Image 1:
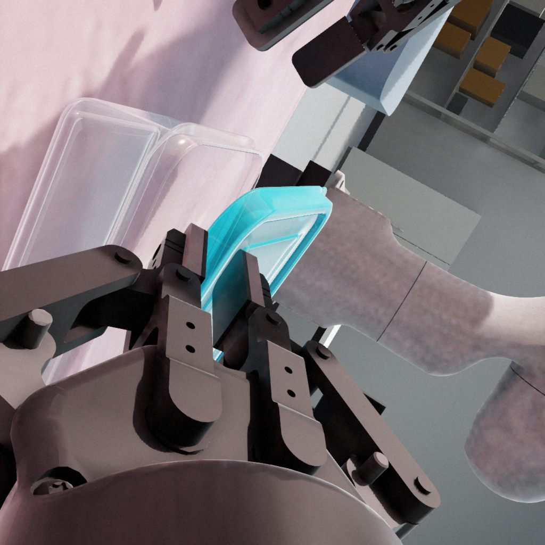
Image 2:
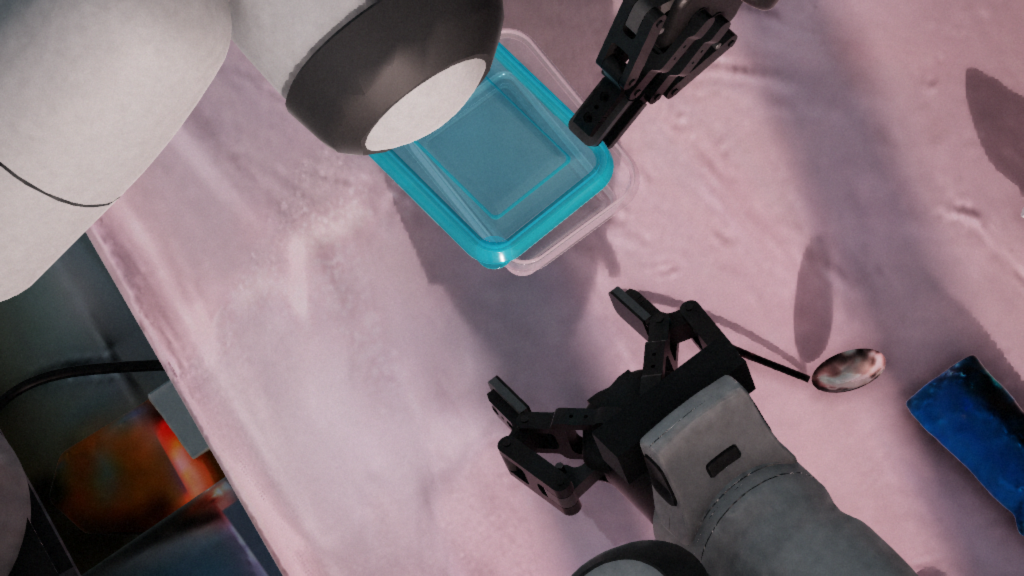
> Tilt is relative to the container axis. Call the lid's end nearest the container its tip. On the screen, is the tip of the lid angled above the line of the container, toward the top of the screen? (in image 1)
Yes

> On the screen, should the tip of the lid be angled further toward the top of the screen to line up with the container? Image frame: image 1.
No

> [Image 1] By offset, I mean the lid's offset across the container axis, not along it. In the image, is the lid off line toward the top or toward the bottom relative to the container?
Toward the bottom

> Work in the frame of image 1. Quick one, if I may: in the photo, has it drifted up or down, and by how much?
Down, 1 mm

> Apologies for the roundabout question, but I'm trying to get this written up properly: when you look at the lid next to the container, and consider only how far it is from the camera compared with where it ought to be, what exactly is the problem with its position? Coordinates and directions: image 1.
It's too far from the camera

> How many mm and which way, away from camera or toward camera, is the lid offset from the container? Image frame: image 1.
23 mm away from the camera.
